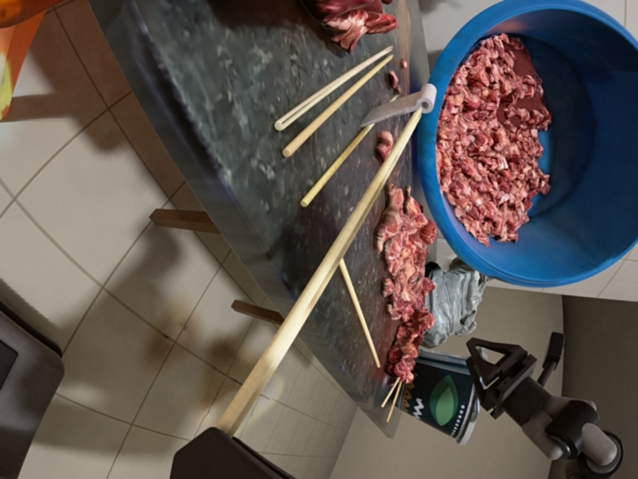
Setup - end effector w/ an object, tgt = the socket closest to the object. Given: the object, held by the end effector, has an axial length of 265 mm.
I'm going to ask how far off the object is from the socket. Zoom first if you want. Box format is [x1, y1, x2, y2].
[360, 60, 460, 160]
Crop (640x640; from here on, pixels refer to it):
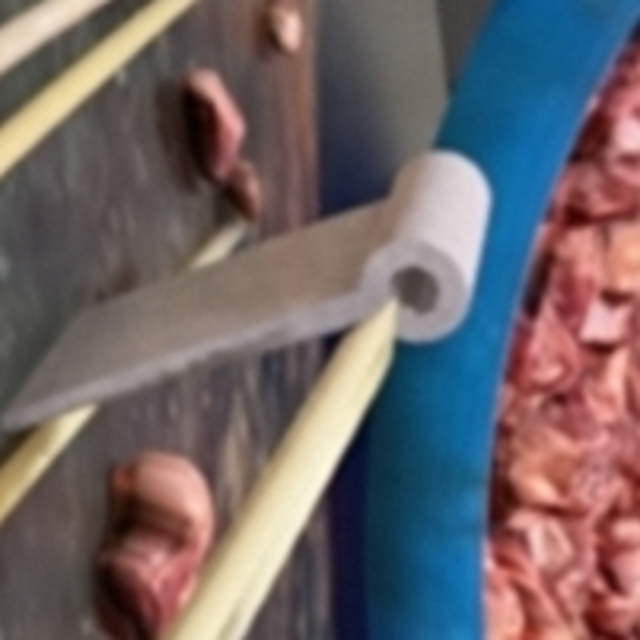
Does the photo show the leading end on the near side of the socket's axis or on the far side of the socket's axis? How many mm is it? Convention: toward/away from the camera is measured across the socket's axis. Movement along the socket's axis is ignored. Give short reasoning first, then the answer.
Leading end at (394, 302), socket at (414, 291)
Gap along the axis ≈ 7.5 mm
Pushed straight in, it lands at (401, 280)
Its miss has a component of 6.3 px to the near side
Scale that way ≈ 8.64 px/mm
Offset = 6.3 / 8.64 = 0.7 mm
Answer: near side, 0.7 mm
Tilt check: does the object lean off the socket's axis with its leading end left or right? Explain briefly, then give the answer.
Leading end at (394, 302)
50 mm back along its center line: (280, 503)
If it were straight, that would be at (328, 503)
The difference has a component of 46.2 px left
At about 12.57 px/mm, that's 46.2 / 12.57 = 3.7 mm
Its tail end leans asin(3.7 / 50) = 4° that way, so its leading end points right
Answer: right
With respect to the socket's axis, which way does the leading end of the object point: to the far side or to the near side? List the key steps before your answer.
If it were straight, the object would be seen about 20° from end-on
It's seen about 22° from end-on
Its tail end leans 22 - 20 = 2° to the far side, so its leading end points to the near side
Answer: near side
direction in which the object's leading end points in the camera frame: [0.46, -0.67, 0.58]
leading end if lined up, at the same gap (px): (407, 313)
